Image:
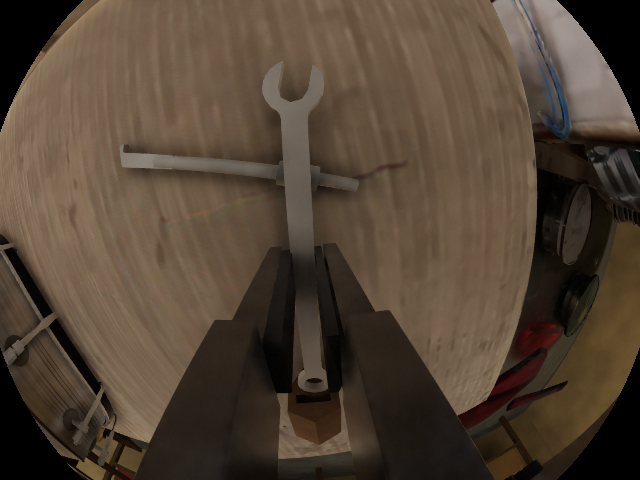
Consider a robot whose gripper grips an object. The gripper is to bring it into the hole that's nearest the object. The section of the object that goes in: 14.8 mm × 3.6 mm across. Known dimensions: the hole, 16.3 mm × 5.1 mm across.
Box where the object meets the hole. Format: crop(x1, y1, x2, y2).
crop(270, 290, 410, 430)
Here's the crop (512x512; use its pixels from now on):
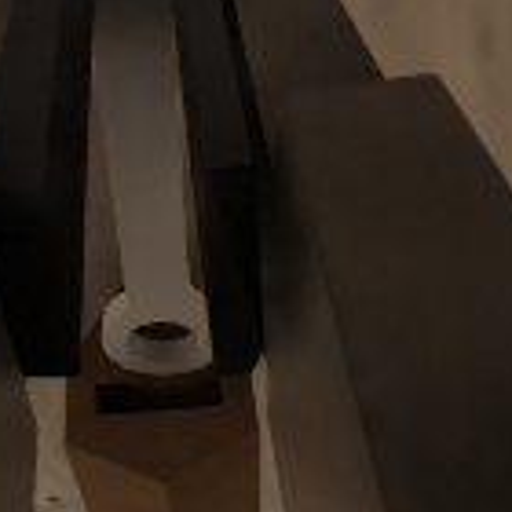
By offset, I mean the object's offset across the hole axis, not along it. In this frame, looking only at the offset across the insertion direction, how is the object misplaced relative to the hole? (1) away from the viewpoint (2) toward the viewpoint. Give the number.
1
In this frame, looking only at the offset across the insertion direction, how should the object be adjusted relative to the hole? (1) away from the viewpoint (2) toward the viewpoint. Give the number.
2
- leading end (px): (166,364)
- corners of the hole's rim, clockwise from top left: (94,384), (220,374), (224,405), (94,415)
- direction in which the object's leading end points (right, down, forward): [0.05, 0.95, 0.32]
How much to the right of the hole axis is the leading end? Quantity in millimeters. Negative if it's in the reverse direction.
2
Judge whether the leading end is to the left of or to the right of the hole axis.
right
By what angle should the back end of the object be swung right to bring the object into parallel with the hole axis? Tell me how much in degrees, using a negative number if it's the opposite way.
-1
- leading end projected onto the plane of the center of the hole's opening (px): (167,373)
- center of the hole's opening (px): (158,395)
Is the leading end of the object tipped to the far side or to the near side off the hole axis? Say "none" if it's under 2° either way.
none
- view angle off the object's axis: 35°
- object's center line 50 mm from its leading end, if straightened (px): (126,55)
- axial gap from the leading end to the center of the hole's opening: 2 mm
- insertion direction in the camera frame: [0.07, 0.95, 0.30]
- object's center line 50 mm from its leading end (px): (133,60)
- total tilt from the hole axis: 1°
